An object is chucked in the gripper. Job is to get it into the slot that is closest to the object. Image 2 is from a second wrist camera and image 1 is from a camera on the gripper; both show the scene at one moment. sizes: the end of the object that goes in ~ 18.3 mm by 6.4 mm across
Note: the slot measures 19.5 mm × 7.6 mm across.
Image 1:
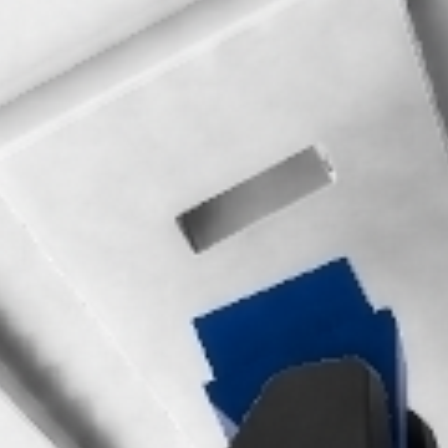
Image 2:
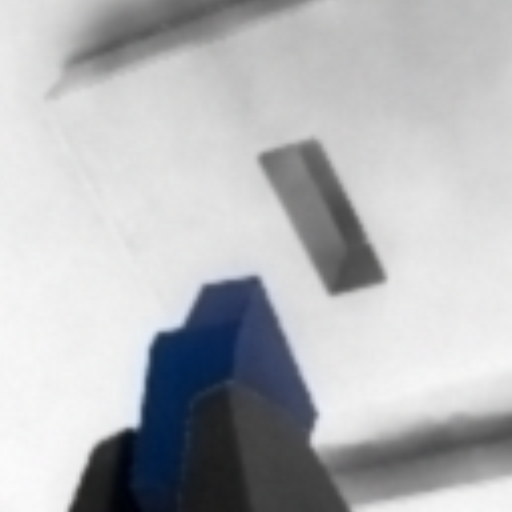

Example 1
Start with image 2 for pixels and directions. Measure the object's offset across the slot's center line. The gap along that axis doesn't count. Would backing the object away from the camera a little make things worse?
Yes
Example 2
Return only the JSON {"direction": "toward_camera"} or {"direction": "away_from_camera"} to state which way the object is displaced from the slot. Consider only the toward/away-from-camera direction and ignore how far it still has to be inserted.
{"direction": "away_from_camera"}
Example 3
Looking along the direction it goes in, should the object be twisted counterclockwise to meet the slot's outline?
Yes.
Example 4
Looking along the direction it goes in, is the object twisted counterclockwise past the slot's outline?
No.
